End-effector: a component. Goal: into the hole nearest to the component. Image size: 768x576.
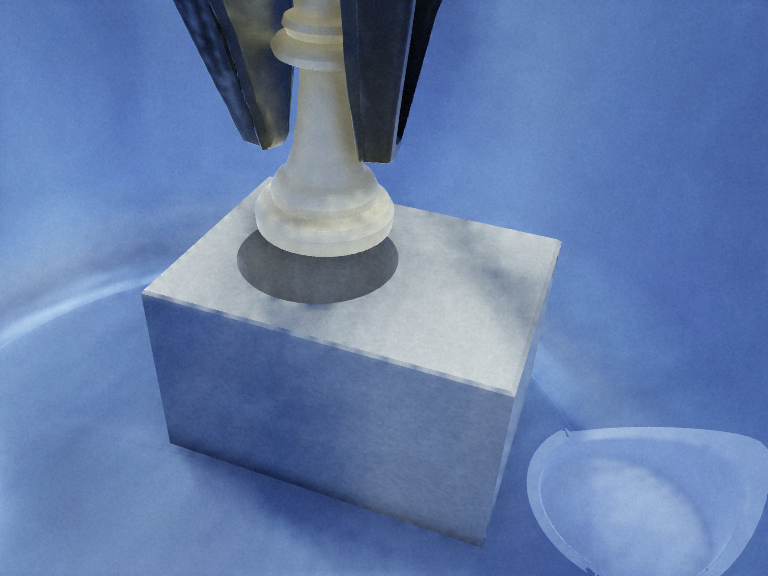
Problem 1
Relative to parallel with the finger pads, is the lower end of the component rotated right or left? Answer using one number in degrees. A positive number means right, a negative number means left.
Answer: 0

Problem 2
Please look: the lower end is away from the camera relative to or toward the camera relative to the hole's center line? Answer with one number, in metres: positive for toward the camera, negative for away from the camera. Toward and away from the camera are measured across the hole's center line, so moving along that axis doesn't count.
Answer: -0.0031

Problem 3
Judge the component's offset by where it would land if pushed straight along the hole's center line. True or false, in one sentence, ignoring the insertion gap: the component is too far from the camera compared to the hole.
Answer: True, it is too far from the camera.
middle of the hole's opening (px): (318, 255)
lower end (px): (325, 221)
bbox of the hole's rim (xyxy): [236, 214, 398, 303]
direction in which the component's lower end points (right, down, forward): [-0.05, 0.82, 0.58]
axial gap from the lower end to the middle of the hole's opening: 0.0057 m
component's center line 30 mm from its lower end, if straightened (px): (324, 64)
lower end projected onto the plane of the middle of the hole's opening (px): (325, 246)
